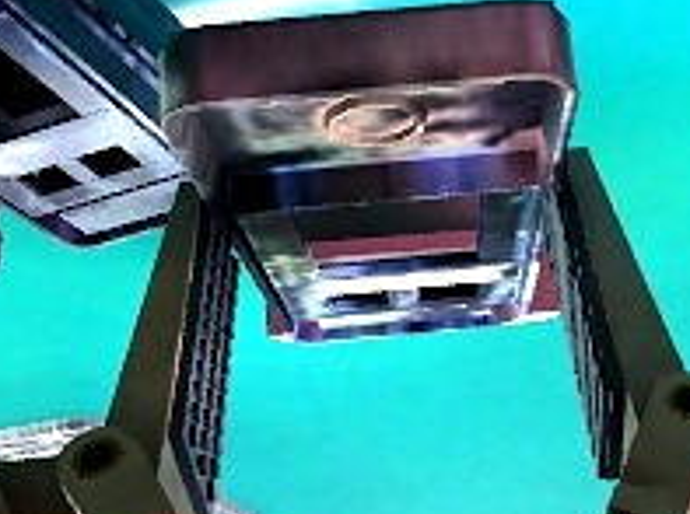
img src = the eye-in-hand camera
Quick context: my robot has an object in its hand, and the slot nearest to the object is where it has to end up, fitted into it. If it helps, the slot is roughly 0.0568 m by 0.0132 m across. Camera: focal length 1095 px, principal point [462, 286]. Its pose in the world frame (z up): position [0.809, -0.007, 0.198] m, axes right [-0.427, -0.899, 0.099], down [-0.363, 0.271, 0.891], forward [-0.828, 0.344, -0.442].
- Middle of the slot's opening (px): [415, 275]
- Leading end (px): [407, 311]
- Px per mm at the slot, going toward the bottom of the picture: 3.8
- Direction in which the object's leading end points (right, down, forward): [-0.01, 0.28, 0.96]
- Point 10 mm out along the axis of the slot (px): [415, 272]

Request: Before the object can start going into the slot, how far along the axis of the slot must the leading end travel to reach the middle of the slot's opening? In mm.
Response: Can't tell exactly when looking along the axis: roughly 11 to 41 mm. A side view would settle it.
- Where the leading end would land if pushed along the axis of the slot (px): [406, 316]

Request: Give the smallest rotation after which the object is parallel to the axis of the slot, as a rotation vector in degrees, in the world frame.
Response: [-5, -11, -2]

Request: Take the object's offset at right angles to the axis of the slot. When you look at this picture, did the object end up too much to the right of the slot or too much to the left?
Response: left

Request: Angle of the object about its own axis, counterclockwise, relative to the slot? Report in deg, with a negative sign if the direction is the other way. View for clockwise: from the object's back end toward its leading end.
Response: 0

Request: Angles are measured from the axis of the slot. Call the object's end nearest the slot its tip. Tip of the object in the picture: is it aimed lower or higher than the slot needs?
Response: lower

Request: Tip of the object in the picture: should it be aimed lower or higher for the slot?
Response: higher

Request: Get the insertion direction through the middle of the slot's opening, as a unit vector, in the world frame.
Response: [-0.83, 0.42, -0.38]

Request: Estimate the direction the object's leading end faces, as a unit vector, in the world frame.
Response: [-0.90, 0.41, -0.17]

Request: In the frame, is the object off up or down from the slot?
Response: down

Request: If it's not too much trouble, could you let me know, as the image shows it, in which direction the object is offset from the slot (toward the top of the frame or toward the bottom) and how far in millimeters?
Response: Toward the bottom of the frame, 10.7 mm

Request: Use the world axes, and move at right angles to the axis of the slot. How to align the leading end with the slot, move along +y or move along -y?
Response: -y

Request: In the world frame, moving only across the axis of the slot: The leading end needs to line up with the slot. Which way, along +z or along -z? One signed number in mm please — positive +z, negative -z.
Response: -9.7
